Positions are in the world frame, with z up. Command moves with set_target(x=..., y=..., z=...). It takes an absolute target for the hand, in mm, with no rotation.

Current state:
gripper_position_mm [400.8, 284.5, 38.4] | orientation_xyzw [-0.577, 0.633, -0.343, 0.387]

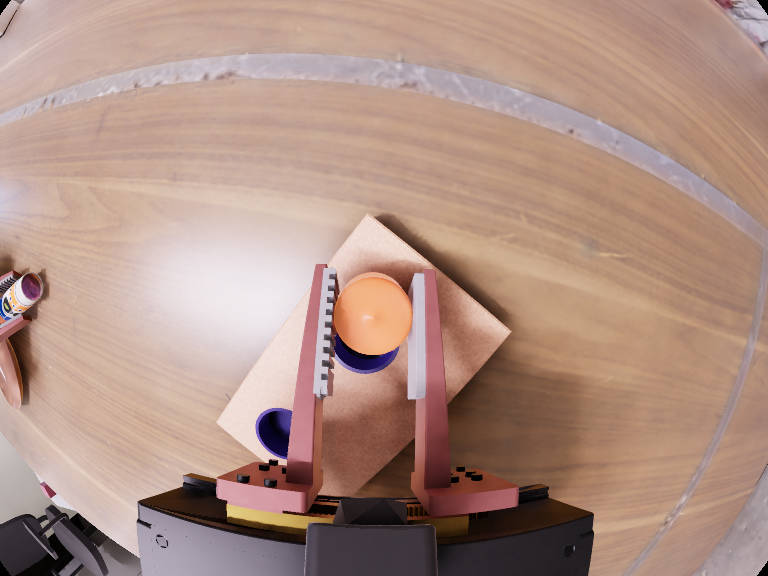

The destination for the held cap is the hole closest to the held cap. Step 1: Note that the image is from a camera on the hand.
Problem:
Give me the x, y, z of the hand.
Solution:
[400.8, 284.5, 38.4]
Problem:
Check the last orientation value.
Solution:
[-0.577, 0.633, -0.343, 0.387]
